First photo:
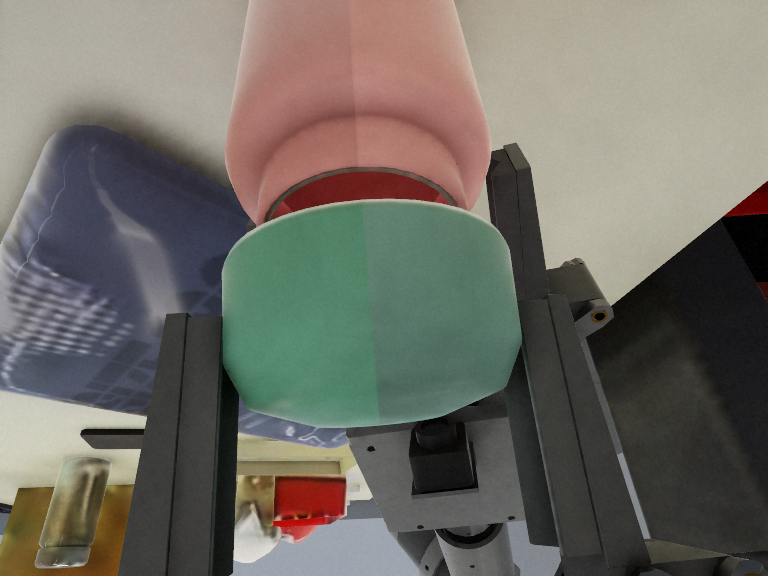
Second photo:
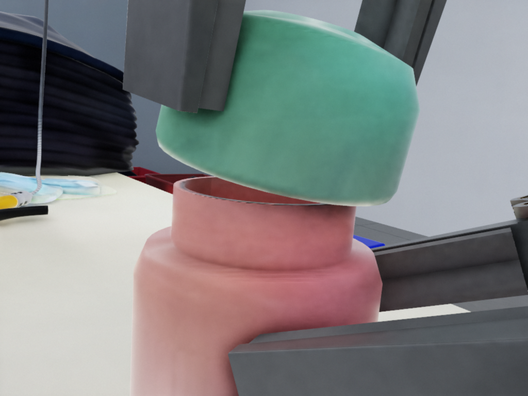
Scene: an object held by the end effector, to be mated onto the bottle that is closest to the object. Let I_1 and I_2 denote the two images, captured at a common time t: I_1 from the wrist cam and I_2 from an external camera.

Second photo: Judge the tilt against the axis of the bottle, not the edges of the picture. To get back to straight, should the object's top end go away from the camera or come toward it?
Away
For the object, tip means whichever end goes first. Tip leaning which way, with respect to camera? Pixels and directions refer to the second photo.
Away from the camera.
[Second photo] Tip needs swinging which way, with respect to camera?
Toward the camera.
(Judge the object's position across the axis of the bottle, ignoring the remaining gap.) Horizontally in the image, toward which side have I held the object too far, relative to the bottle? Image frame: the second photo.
The right.
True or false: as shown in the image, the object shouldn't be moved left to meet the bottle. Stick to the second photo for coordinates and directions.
False
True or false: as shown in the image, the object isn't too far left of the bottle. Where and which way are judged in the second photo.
True
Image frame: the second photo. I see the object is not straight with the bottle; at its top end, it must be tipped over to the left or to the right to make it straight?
It must be tipped to the left.
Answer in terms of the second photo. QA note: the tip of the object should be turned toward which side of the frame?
Right
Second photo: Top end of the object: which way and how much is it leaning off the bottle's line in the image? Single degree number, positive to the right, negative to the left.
10°
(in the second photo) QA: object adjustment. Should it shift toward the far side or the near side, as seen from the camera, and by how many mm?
Far side, 1 mm
